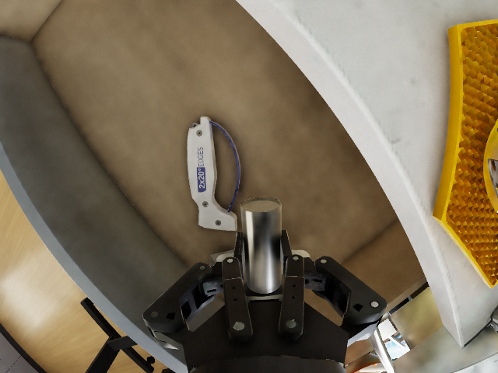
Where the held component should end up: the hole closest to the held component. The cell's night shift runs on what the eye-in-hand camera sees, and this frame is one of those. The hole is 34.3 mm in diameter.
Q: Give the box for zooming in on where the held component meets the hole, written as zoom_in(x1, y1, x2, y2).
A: zoom_in(180, 160, 340, 320)
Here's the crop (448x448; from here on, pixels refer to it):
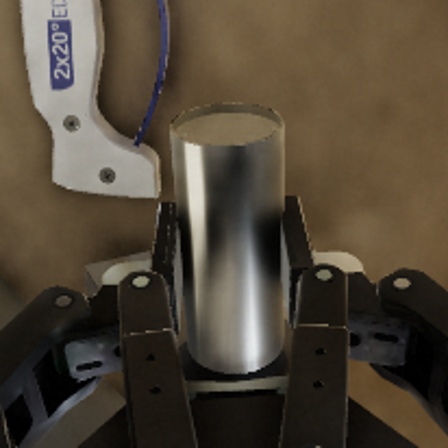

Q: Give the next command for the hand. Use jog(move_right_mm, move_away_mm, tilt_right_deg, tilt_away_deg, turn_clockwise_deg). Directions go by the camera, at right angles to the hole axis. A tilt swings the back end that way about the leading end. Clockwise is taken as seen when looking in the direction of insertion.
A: jog(-2.6, 1.9, 0, 5, 0)

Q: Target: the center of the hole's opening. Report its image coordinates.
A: (228, 361)

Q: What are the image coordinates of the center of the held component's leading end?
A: (235, 342)

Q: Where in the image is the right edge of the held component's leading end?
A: (283, 339)

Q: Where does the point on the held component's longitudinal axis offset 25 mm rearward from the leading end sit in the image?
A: (233, 280)

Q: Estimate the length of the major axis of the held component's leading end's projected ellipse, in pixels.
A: 96

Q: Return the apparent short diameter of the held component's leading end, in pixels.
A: 61

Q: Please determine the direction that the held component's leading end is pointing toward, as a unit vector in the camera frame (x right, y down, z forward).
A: [0.06, 0.95, 0.31]

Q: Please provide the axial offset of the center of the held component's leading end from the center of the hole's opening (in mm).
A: 9.1

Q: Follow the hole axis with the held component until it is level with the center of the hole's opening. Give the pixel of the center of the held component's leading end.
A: (236, 363)

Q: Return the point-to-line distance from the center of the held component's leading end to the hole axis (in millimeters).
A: 3.2
